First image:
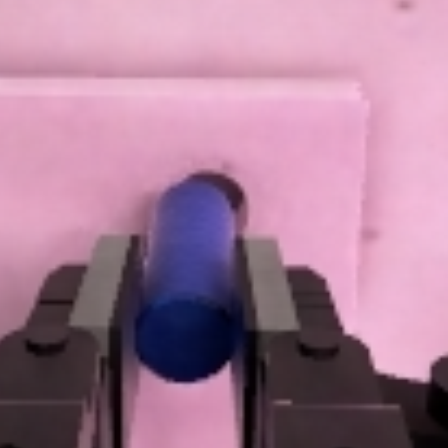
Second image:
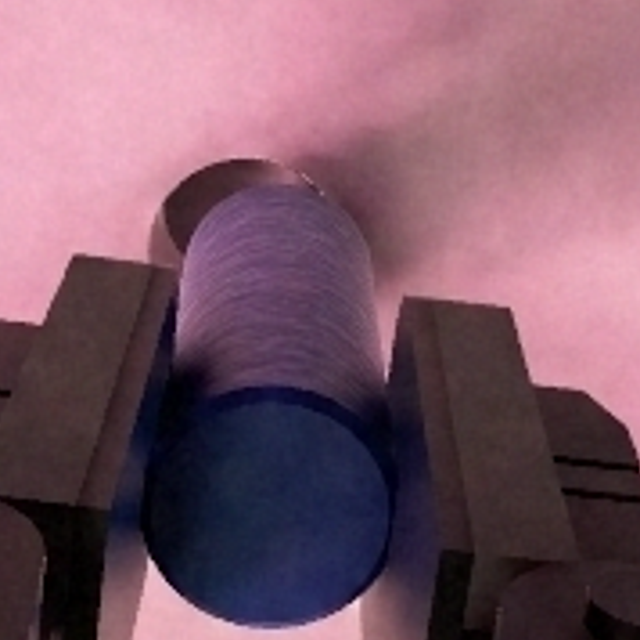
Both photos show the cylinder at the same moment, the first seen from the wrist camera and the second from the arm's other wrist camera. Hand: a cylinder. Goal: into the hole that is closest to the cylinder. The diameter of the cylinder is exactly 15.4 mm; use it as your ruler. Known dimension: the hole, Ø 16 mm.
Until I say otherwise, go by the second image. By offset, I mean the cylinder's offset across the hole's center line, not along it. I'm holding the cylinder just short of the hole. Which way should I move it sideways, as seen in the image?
Left.
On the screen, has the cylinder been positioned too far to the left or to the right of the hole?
It has been positioned too far to the right.
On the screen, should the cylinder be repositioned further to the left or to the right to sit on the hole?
It should be repositioned further to the left.
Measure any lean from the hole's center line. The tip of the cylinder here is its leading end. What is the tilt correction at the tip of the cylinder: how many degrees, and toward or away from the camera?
2° toward the camera
